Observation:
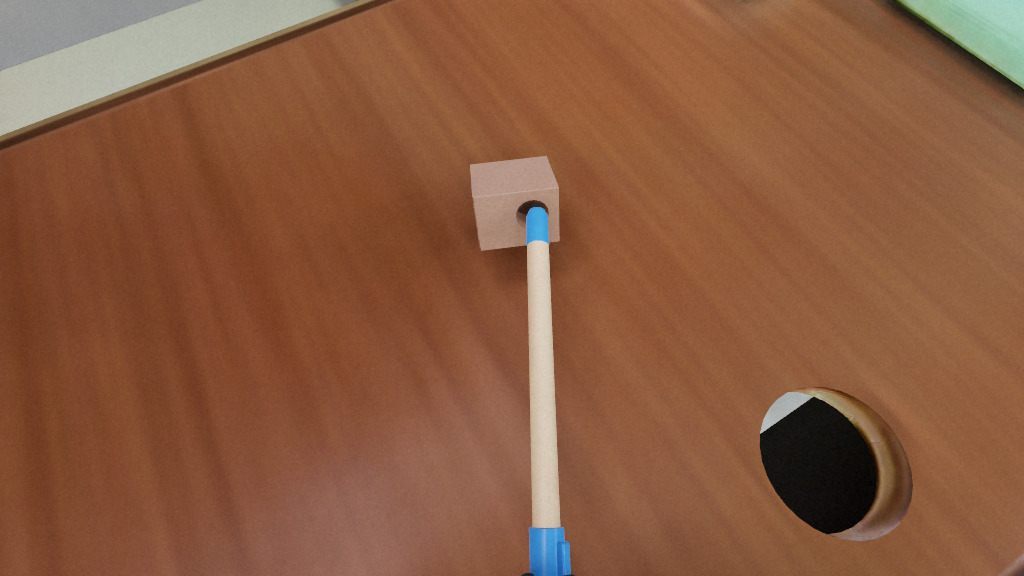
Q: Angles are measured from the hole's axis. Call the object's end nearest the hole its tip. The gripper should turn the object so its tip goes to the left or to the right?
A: So the tip goes to the left.
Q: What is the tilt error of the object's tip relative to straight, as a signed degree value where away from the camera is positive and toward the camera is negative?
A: -25°
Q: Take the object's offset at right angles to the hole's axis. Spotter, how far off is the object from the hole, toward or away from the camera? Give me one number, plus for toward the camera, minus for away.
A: +9.2 mm
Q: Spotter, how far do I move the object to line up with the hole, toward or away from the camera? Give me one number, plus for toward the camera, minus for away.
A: -9.2 mm
